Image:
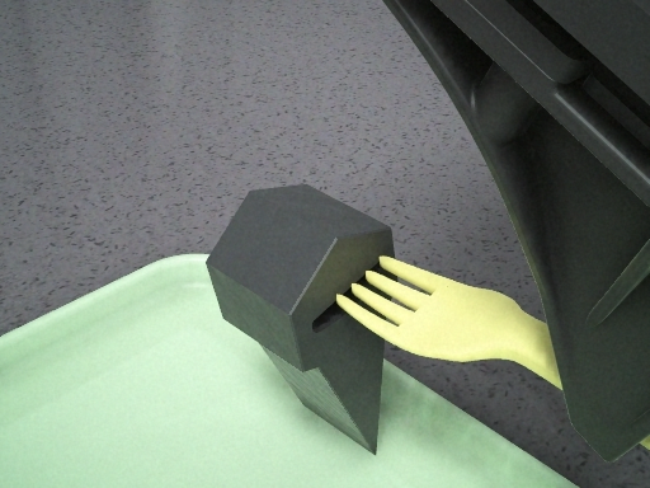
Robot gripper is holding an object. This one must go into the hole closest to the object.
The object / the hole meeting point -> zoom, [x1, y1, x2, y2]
[240, 108, 620, 488]
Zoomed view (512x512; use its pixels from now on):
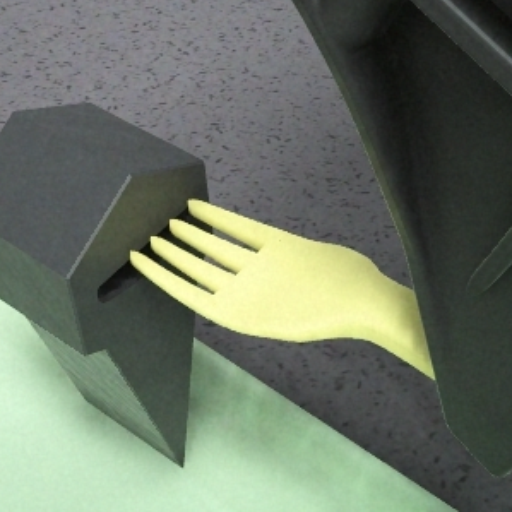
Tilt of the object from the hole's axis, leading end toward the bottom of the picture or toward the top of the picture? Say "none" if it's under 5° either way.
none
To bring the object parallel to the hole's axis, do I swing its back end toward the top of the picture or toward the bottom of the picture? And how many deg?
0°
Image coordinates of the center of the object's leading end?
[161, 230]
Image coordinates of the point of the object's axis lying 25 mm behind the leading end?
[256, 284]
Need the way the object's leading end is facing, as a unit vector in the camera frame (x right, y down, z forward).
[-0.72, -0.40, 0.57]
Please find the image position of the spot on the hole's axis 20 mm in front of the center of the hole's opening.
[220, 302]
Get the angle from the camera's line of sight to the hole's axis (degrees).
58
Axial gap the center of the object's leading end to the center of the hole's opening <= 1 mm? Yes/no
Yes
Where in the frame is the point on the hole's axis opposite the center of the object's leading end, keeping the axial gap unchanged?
[148, 260]
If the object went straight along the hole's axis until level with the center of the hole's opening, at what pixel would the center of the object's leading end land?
[158, 229]
